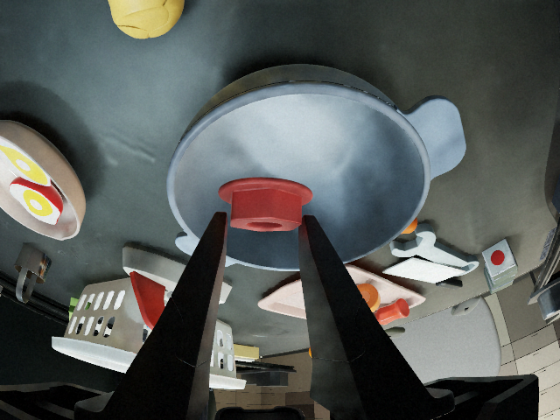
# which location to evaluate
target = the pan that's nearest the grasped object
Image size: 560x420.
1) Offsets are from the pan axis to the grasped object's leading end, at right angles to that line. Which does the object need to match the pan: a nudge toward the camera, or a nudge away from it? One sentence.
It needs a nudge away from the camera.

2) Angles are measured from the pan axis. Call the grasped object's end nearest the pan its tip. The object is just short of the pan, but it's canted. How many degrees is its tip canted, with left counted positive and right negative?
-3°

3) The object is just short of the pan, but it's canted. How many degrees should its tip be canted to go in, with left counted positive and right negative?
+3°

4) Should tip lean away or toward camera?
away

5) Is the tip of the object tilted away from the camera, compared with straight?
No

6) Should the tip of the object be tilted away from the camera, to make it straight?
Yes

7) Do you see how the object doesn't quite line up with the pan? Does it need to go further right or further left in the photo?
It needs to go further right.

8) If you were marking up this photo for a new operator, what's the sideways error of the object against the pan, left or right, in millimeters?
Left, 14 mm

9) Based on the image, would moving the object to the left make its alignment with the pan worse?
Yes
